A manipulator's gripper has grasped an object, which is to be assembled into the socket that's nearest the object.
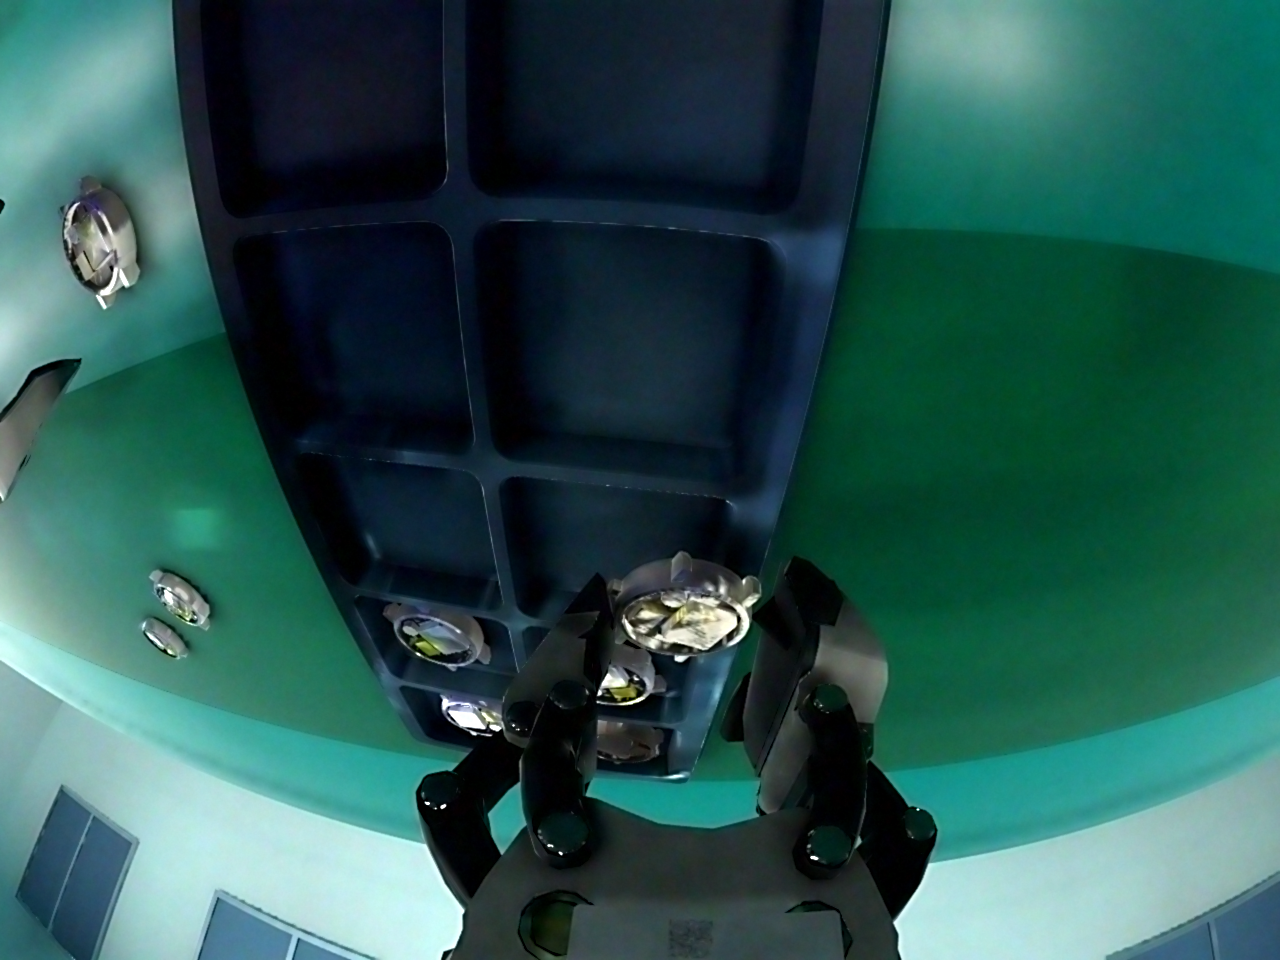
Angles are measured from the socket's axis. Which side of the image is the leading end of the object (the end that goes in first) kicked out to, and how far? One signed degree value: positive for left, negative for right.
2°
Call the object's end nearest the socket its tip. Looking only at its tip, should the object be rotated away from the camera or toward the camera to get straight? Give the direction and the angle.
Away from the camera, 5°
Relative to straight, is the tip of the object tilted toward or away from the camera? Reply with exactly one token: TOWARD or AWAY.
TOWARD
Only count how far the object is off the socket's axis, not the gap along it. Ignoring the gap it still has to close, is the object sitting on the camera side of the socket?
Yes
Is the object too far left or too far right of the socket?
right
